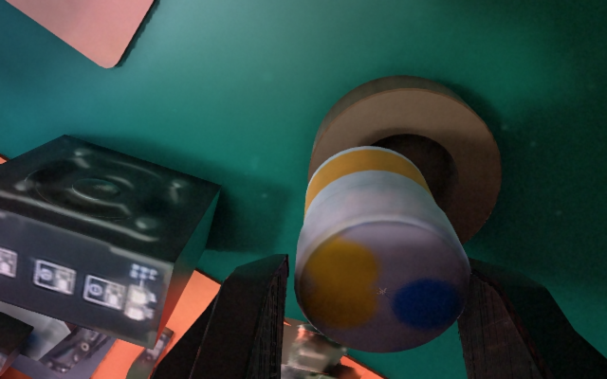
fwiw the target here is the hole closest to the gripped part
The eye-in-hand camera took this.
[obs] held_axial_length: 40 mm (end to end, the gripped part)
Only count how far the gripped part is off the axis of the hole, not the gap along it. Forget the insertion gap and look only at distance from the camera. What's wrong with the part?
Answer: Too close to the camera.
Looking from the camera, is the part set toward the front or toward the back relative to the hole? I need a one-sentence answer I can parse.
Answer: It is set toward the front.
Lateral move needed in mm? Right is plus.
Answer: 11 mm
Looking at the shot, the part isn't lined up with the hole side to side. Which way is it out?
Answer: Left
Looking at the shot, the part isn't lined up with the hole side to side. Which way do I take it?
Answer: Right
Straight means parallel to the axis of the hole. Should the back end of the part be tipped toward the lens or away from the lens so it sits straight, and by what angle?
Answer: Toward the lens, 2°
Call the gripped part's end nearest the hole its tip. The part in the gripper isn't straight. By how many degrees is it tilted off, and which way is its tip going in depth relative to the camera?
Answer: 2°, tip toward the camera
